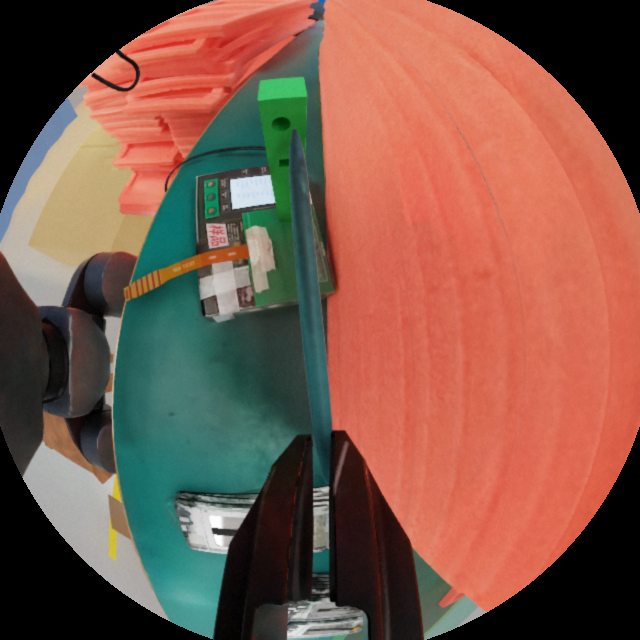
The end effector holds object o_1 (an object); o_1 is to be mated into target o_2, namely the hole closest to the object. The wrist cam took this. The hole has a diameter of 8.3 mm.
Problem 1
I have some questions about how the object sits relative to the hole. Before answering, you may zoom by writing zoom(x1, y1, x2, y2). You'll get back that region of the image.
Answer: zoom(240, 90, 340, 190)
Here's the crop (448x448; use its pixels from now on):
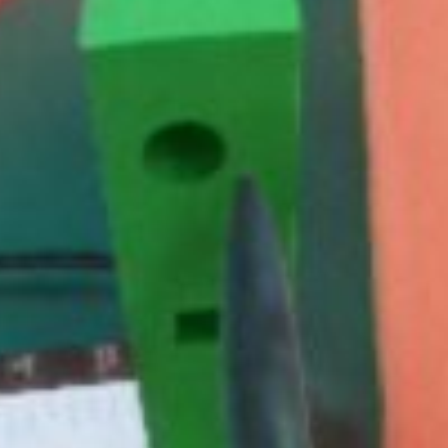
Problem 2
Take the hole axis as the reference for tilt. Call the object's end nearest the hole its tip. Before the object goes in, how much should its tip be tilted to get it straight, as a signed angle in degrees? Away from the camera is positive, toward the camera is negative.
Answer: +3°
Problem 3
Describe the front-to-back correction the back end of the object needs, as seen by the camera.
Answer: Leaning toward the camera
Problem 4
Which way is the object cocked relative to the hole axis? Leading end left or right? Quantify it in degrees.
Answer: 0 degrees
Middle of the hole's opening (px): [184, 153]
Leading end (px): [244, 178]
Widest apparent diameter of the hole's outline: 87 px
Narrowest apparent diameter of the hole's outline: 61 px
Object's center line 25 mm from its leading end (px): [260, 370]
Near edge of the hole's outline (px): [181, 121]
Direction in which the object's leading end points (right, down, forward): [-0.10, -0.99, 0.03]
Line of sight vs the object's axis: 41 degrees
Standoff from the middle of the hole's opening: 6.4 mm
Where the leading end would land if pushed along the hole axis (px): [241, 142]
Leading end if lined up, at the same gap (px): [185, 189]
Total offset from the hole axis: 5.5 mm
